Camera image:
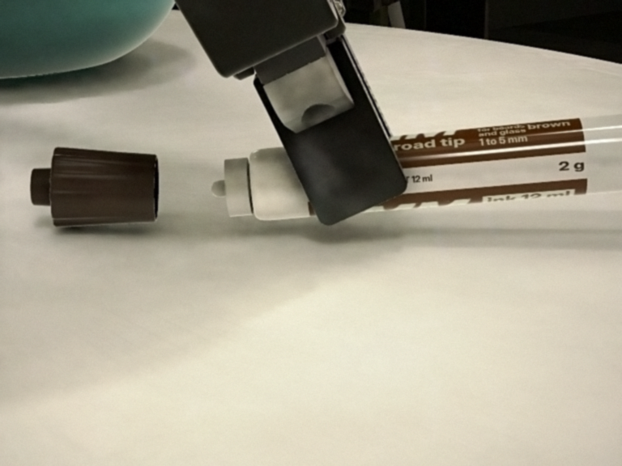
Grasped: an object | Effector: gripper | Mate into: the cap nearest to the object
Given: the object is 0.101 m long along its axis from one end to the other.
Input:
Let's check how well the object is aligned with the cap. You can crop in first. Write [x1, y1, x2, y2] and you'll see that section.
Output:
[110, 90, 320, 300]
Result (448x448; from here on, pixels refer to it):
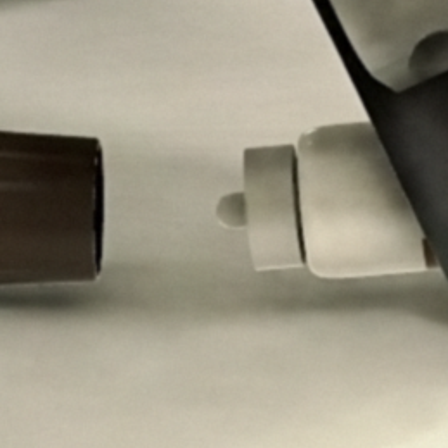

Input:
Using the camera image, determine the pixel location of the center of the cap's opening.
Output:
(98, 210)

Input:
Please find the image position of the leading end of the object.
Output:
(215, 212)

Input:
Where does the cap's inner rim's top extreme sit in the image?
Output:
(99, 143)

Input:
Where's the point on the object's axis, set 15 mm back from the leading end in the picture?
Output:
(352, 200)

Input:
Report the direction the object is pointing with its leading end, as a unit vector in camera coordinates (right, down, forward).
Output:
[-1.00, 0.09, 0.04]

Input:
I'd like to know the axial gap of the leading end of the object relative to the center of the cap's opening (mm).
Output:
12.7 mm

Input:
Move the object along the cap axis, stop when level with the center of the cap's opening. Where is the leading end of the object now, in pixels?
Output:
(98, 210)

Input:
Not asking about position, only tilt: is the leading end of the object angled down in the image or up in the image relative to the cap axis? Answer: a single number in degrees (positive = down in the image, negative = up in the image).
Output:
5.9

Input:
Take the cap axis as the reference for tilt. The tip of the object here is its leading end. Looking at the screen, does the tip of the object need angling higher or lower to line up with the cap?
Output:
Higher

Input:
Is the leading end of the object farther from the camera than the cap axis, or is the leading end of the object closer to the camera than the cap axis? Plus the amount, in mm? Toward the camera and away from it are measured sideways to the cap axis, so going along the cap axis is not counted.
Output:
Hard to tell from this view: probably between 9.0 mm closer and 2.0 mm farther. I'd look again from closer, or from another side.

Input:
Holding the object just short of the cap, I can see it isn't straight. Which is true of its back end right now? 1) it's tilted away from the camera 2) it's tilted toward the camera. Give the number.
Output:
2
